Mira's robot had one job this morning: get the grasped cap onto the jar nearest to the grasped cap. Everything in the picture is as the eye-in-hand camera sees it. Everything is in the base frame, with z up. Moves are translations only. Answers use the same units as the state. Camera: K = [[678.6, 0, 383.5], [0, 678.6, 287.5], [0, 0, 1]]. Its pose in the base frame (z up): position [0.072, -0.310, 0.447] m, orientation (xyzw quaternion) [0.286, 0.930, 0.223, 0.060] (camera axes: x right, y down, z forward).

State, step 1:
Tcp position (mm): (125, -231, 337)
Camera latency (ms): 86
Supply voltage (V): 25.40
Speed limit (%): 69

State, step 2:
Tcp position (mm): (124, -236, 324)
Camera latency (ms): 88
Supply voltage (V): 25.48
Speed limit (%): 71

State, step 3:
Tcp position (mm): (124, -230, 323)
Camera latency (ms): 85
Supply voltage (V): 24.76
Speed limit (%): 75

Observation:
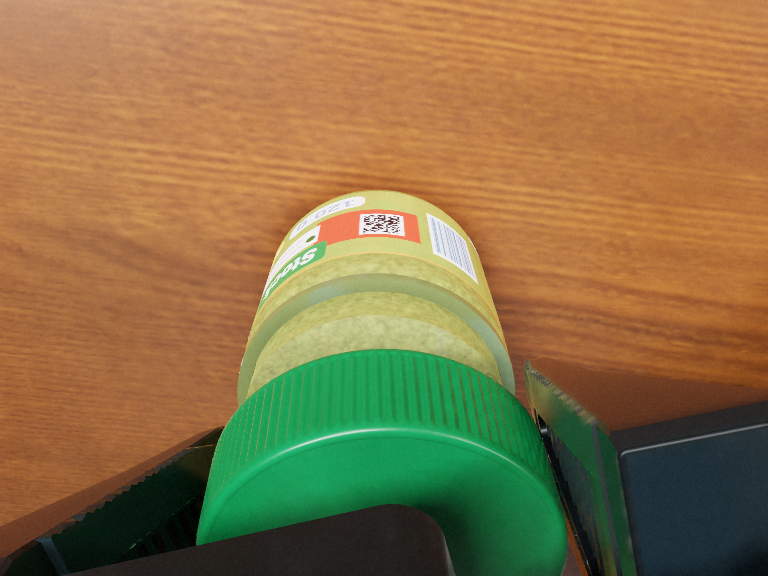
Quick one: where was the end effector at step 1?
(125, -231, 337)
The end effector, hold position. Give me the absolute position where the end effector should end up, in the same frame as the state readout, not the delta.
(124, -230, 323)
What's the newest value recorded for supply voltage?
24.76 V
